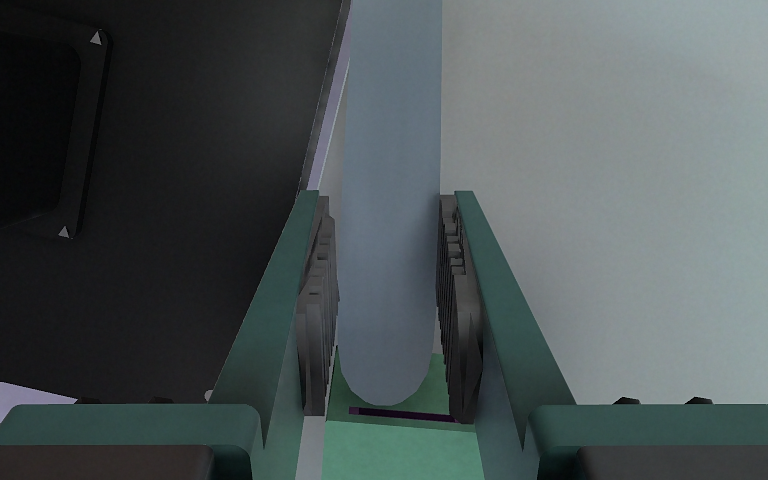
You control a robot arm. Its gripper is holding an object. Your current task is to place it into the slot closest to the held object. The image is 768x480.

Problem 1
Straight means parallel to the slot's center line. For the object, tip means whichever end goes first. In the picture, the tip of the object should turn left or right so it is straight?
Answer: left

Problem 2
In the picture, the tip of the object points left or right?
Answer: right

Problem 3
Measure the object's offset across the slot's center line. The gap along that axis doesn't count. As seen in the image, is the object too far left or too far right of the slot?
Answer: Too far left

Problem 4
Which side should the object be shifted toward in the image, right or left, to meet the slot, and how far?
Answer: Right, 6.2 mm

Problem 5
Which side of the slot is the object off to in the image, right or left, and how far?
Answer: Left, 6.2 mm

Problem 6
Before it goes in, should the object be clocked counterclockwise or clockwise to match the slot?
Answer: clockwise

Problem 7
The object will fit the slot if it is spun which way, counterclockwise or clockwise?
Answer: clockwise

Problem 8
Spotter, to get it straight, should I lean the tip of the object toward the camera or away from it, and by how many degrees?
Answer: Away from the camera, 7.0°

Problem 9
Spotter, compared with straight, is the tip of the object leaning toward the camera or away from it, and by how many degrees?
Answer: Toward the camera, 7.0°

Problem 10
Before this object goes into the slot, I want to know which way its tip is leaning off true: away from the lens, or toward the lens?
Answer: Toward the lens

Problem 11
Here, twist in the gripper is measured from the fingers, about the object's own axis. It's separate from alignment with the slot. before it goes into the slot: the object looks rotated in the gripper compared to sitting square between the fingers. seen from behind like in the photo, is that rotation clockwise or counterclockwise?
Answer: counterclockwise
